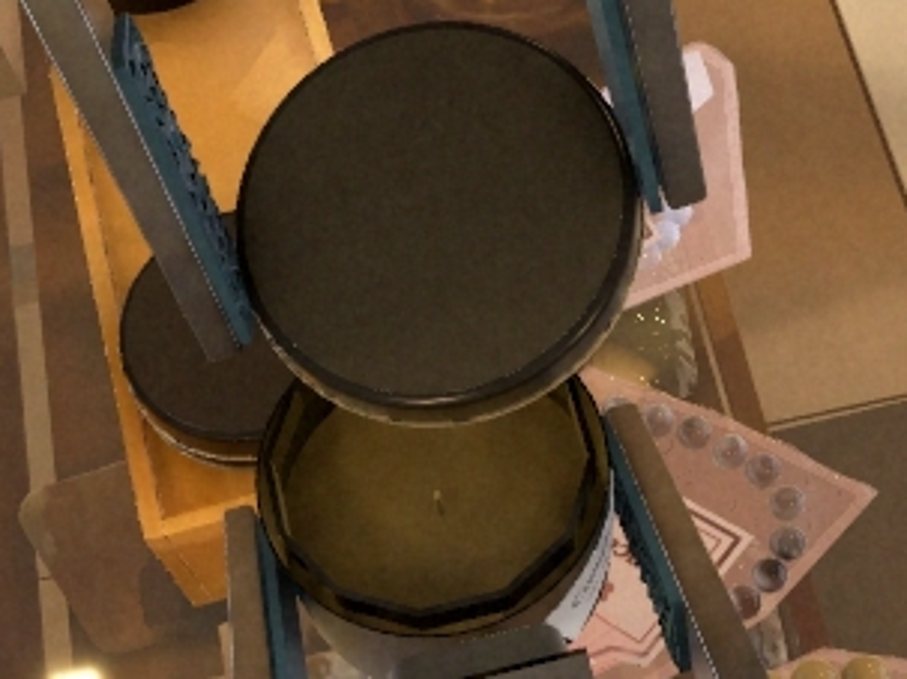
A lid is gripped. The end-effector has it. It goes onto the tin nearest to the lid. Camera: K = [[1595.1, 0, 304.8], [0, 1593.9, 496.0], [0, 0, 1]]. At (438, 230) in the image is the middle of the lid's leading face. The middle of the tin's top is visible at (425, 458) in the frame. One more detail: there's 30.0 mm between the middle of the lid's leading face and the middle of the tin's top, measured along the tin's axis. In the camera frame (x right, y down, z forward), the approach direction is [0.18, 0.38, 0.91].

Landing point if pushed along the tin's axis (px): (455, 317)
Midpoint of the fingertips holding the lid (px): (443, 248)

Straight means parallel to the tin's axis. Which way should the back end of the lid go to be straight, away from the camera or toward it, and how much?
Away from the camera, 12 degrees.
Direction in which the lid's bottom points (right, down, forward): [0.23, 0.17, 0.96]

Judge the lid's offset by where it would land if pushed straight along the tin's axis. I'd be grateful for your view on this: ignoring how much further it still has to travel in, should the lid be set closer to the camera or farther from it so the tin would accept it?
closer
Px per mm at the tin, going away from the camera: 5.1
